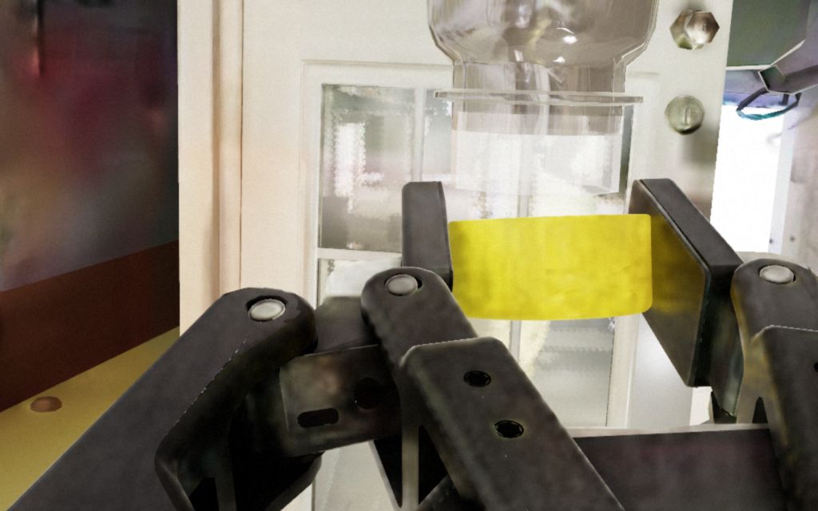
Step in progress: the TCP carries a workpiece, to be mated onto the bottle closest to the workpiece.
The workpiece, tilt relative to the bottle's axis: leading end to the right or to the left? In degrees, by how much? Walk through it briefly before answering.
Leading end at [547, 218]
10 mm back along its center line: [549, 276]
If it were straight, that would be at [543, 275]
The difference has a component of 5.5 px to the right
At about 5.84 px/mm, that's 5.5 / 5.84 = 0.9 mm
Its back end leans asin(0.9 / 10) = 5° that way, so its leading end points to the left
Answer: left, 5°
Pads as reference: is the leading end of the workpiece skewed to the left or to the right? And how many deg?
left, 1°
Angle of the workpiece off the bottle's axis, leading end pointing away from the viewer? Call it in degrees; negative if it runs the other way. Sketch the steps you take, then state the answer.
Leading end at [547, 218]
10 mm back along its center line: [549, 276]
If it were straight, that would be at [543, 275]
The difference has a component of 1.6 px toward the viewer
At about 1.08 px/mm, that's 1.6 / 1.08 = 1.5 mm
Its back end leans asin(1.5 / 10) = 9° that way, so its leading end points away from the viewer
Answer: 9
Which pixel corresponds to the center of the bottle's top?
[531, 187]
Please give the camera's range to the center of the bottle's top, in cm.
15.9 cm
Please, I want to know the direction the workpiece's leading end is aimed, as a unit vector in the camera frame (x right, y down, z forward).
[-0.03, -1.00, -0.02]
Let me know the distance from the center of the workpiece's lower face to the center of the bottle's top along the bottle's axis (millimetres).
5.1 mm
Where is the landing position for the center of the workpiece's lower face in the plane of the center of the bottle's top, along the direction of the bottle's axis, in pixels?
[549, 188]
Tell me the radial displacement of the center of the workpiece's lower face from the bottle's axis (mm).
3.0 mm
